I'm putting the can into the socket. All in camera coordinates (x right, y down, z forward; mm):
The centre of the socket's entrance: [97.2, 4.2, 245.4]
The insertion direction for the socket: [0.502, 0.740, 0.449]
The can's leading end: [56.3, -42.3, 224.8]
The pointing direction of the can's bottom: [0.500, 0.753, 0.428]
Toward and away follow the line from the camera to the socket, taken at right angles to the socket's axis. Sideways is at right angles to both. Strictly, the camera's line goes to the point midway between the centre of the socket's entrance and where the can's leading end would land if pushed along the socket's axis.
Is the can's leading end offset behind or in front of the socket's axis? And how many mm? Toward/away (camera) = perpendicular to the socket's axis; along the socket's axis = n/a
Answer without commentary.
6 mm behind
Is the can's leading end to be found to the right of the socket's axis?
No
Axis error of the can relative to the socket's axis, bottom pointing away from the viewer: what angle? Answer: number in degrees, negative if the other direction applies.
-1
